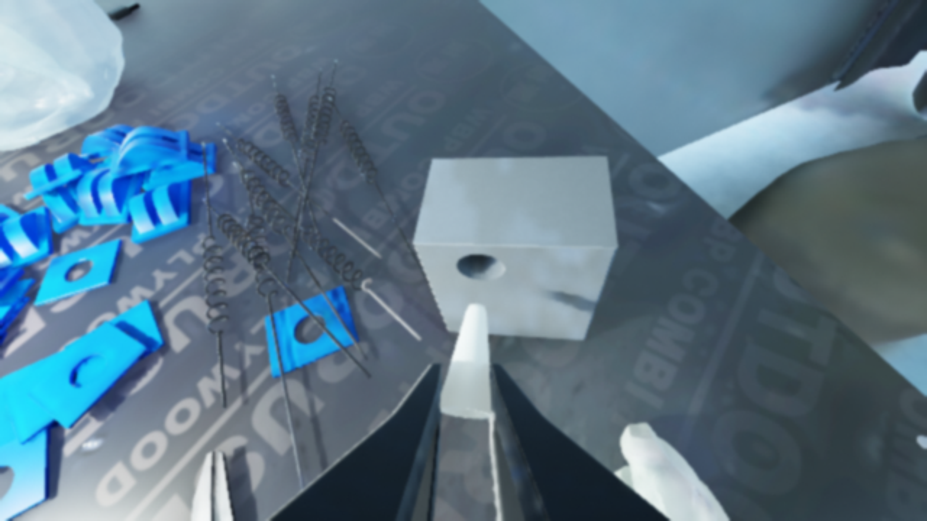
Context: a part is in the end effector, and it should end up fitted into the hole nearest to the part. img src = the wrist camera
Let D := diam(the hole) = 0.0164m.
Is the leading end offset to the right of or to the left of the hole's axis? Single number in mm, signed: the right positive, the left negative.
+0.3
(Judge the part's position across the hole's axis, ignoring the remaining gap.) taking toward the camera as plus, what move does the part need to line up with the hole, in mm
+2.5 mm
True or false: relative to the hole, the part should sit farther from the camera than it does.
False
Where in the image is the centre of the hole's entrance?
(480, 267)
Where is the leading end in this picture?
(477, 305)
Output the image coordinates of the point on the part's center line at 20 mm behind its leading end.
(470, 366)
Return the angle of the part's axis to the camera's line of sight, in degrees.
66°
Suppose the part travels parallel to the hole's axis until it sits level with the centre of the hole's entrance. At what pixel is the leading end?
(480, 271)
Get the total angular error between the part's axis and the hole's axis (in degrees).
2°
